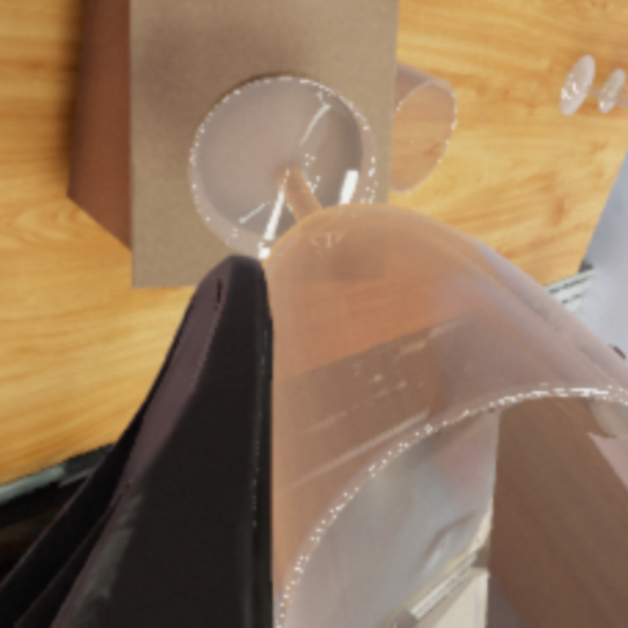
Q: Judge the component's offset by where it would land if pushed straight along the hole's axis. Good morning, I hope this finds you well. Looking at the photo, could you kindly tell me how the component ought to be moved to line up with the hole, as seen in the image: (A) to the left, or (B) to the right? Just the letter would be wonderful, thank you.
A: B

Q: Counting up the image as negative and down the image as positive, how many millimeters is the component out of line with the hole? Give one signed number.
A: -3.8 mm
